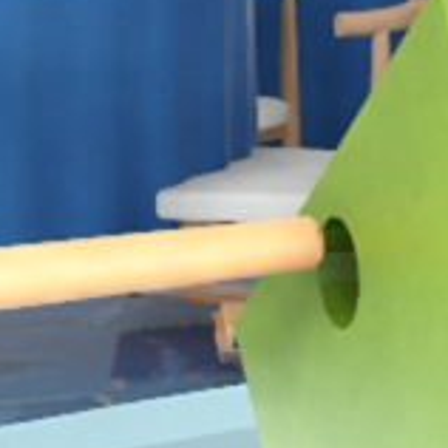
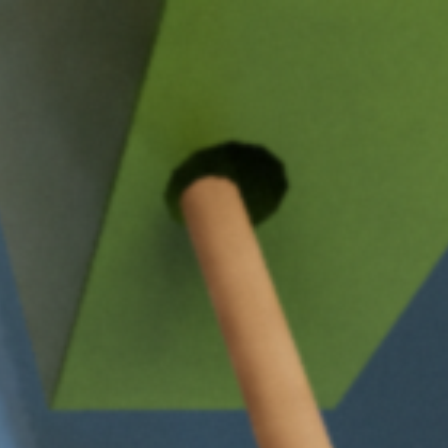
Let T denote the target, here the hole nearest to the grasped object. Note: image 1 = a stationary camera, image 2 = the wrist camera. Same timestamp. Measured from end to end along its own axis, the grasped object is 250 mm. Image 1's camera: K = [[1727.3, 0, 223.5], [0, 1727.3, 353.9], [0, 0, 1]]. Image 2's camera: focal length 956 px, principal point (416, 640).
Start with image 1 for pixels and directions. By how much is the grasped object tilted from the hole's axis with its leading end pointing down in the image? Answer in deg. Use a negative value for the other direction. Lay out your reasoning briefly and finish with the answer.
Leading end at (317, 241)
30 mm back along its center line: (16, 276)
If it were straight, that would be at (15, 266)
The difference has a component of 10.2 px down in the image
At about 10.79 px/mm, that's 10.2 / 10.79 = 0.9 mm
Its back end leans asin(0.9 / 30) = 2° that way, so its leading end points up in the image
=> -2

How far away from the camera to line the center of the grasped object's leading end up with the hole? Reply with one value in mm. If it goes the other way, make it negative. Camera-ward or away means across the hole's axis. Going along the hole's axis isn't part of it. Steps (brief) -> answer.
Image 1: leading end at (317, 241), hole at (337, 273)
Image 2: leading end at (207, 192), hole at (227, 191)
Let g be the gap along the axis, d the offset away from image 1's camera, and s the offset downward in image 1
s ≈ -3.2 mm
In image 1 it looks 1.7 mm out along the axis: 0.93 g + 0.36 d = 1.7
In image 2 it looks -1.7 mm across the axis (right is positive): -0.83 d + 0.56 s = -1.7
Solving: g = 1.9 mm, d = -0.1 mm
=> 0.1

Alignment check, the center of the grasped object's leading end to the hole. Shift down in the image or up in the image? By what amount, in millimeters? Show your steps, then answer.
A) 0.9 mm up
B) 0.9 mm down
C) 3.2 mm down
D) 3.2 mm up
Leading end at (317, 241), hole at (337, 273)
Gap along the axis ≈ 1.9 mm
Pushed straight in, it lands at (335, 240)
Its miss has a component of 33.1 px up in the image
Scale that way ≈ 10.19 px/mm
Offset = 33.1 / 10.19 = 3.2 mm
=> C

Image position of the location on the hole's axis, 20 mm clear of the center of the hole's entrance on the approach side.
(141, 290)

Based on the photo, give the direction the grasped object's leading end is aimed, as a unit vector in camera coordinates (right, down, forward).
[0.95, -0.13, 0.29]

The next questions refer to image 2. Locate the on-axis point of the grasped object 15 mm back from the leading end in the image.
(258, 340)

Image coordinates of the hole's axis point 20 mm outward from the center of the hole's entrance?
(289, 382)

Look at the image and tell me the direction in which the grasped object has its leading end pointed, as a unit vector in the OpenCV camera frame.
[-0.33, -0.92, 0.22]

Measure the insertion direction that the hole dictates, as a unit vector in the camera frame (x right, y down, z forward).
[-0.31, -0.92, 0.25]

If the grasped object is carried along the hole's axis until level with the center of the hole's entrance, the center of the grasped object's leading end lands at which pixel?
(201, 175)

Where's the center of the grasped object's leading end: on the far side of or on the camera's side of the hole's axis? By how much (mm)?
2.8 mm to the camera's side

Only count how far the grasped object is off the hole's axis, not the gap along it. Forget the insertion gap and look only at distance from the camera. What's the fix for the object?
Move it away from the camera.
